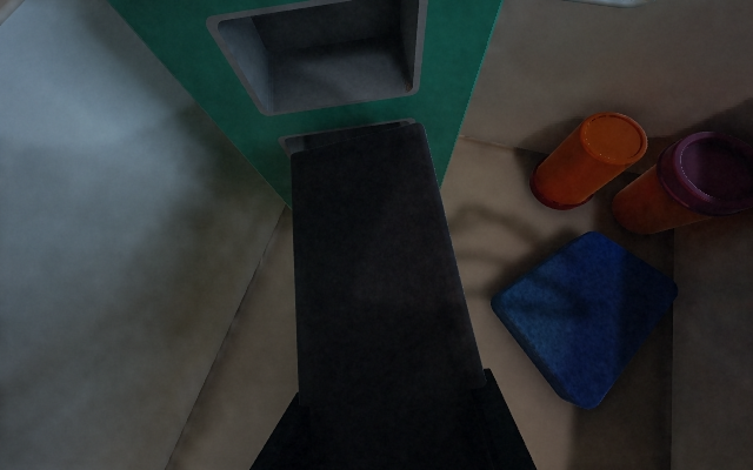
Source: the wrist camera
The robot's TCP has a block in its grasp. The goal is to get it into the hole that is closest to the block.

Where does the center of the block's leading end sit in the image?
[362, 157]

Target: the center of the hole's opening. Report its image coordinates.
[351, 152]

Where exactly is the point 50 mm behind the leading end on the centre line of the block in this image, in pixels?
[380, 282]

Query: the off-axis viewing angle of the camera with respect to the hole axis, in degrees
55°

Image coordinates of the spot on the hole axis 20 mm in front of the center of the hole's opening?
[356, 192]

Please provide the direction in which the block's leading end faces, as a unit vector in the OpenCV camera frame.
[-0.13, -0.94, 0.33]

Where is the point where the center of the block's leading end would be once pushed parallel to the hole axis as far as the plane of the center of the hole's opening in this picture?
[360, 134]

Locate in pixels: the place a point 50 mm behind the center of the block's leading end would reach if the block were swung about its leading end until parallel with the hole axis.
[378, 282]

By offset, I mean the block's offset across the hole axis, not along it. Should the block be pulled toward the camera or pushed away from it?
pushed

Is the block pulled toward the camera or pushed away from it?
pulled

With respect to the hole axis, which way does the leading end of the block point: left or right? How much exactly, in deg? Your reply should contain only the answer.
left, 1°

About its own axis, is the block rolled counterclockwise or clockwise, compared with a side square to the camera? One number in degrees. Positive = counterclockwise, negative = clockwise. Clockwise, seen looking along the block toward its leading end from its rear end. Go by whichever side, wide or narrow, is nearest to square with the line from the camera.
10

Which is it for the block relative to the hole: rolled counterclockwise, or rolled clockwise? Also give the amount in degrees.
counterclockwise, 8°

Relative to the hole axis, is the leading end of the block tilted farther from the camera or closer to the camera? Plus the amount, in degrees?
farther, 1°

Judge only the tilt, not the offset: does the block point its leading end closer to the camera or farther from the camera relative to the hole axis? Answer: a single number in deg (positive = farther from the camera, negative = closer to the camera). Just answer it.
1
